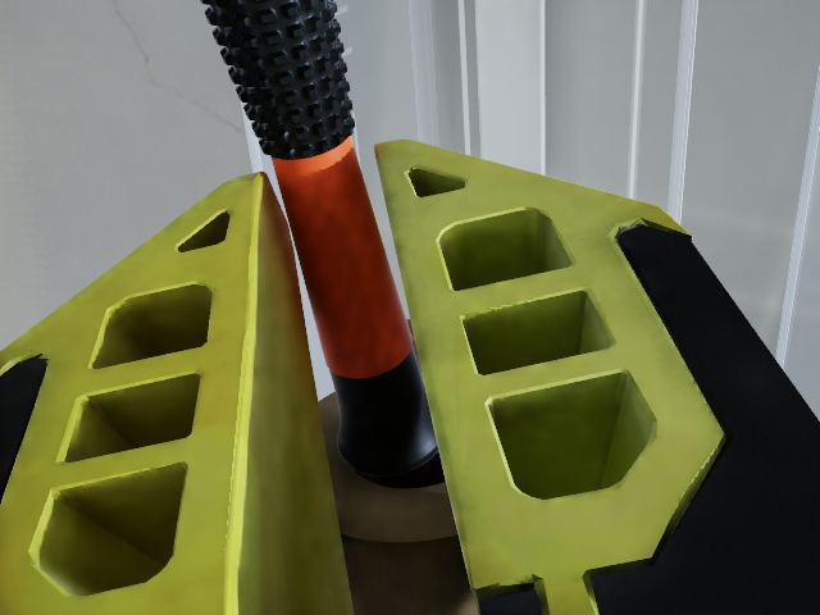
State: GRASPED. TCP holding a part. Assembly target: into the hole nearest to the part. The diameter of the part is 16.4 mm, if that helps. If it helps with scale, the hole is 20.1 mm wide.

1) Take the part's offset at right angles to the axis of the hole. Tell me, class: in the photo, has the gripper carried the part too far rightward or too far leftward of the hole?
It has carried it too far leftward.

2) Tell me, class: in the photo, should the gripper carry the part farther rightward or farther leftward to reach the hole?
It should carry it farther rightward.

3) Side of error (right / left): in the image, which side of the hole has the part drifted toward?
Left

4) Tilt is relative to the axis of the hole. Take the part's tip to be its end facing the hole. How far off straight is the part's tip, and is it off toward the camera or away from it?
6°, away from the camera

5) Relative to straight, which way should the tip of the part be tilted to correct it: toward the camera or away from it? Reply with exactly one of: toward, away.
toward

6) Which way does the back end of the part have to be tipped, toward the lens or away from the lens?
Away from the lens

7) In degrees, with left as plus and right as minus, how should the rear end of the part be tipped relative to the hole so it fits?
-6°

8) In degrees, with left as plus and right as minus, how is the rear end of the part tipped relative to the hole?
+6°
